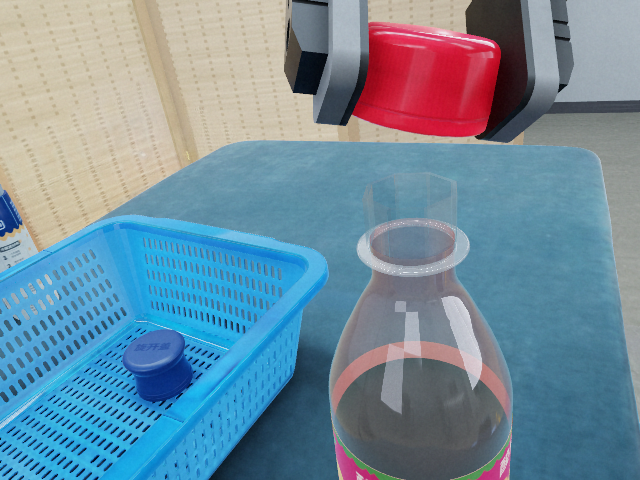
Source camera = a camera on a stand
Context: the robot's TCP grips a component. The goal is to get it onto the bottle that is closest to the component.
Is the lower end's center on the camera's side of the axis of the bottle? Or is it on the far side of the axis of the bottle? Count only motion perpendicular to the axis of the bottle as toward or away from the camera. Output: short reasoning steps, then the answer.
Lower end at (412, 116), bottle at (410, 189)
Gap along the axis ≈ 23.5 mm
Pushed straight on, it lands at (415, 211)
Its miss has a component of 21.4 px towards the camera
Scale that way ≈ 1.63 px/mm
Offset = 21.4 / 1.63 = 13.1 mm
Final answer: camera's side
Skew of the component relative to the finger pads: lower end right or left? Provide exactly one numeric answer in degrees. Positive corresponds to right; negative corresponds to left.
0
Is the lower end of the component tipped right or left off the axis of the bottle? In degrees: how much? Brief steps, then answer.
Lower end at (412, 116)
10 mm back along its center line: (422, 70)
If it were straight, that would be at (410, 70)
The difference has a component of 11.9 px right
At about 4.8 px/mm, that's 11.9 / 4.8 = 2.5 mm
Its back end leans asin(2.5 / 10) = 14° that way, so its lower end points left
Final answer: 14° left
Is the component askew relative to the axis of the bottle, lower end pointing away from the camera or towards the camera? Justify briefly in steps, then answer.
Lower end at (412, 116)
10 mm back along its center line: (422, 70)
If it were straight, that would be at (410, 70)
The difference has a component of 0.5 px away from the camera
At about 0.9 px/mm, that's 0.5 / 0.9 = 0.6 mm
Its back end leans asin(0.6 / 10) = 3° that way, so its lower end points towards the camera
Final answer: towards
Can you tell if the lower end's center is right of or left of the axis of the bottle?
right
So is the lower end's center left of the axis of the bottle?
no
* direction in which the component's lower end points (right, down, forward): [-0.13, 0.88, 0.46]
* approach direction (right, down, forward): [0.12, 0.87, 0.48]
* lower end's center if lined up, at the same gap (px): (406, 102)
